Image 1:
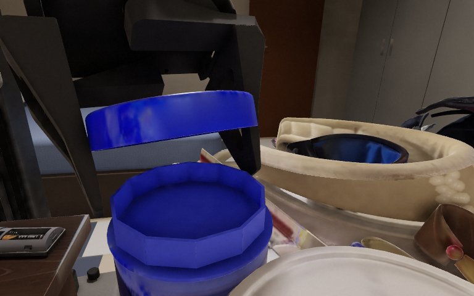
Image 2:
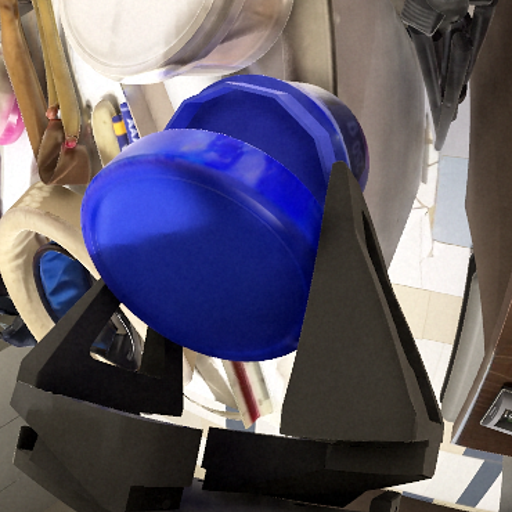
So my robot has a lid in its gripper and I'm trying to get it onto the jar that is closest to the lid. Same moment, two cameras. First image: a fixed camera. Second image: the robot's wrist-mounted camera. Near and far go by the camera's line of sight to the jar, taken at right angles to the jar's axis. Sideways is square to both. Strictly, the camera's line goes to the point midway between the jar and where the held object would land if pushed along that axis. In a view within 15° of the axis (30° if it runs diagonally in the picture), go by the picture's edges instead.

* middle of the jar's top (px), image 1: (191, 191)
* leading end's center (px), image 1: (179, 138)
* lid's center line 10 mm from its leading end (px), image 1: (176, 117)
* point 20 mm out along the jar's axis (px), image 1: (190, 151)
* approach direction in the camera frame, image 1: [-0.03, 0.94, 0.35]
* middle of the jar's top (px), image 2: (232, 186)
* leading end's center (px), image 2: (210, 247)
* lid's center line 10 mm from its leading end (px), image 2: (196, 269)
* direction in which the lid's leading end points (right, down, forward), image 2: [0.47, -0.61, 0.64]
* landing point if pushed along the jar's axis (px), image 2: (244, 225)
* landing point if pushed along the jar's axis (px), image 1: (181, 179)
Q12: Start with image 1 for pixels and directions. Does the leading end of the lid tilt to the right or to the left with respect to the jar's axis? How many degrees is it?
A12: right, 7°
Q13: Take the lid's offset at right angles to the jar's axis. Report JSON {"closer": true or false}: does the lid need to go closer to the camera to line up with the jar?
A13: {"closer": true}
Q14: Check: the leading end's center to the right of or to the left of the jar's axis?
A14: left
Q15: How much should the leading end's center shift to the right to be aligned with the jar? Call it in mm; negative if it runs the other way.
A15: +4.4
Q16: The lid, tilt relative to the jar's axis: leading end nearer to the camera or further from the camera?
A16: nearer
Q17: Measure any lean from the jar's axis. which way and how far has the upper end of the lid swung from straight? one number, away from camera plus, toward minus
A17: +19°
